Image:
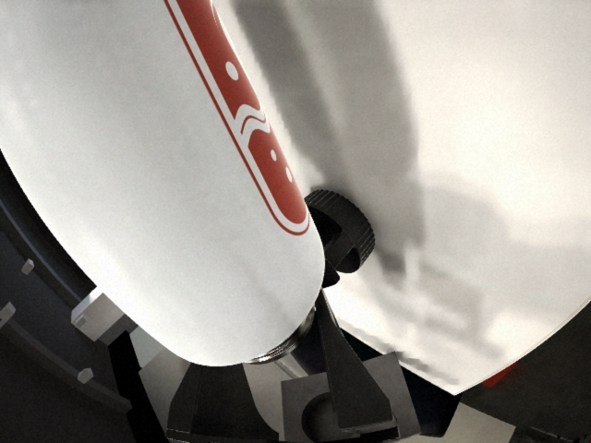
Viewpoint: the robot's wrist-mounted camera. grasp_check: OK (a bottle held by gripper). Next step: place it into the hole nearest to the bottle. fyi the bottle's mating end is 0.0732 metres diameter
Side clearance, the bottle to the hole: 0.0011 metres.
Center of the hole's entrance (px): [329, 418]
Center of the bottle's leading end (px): [266, 317]
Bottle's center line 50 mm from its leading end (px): [217, 256]
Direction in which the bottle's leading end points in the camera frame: [0.37, 0.77, 0.52]

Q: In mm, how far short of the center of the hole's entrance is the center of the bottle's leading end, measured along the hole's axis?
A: Hard to tell from this far: probably 218 to 255 mm. A closer look would help.
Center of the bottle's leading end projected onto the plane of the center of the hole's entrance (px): [346, 404]

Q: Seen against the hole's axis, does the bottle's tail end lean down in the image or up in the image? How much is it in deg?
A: Up, 1°

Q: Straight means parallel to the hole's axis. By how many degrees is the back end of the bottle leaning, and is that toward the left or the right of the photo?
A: 2°, toward the left.

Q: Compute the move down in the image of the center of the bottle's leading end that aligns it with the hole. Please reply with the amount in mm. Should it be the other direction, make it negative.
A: 16

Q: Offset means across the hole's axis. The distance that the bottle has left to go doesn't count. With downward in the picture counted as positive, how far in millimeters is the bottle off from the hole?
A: -16 mm
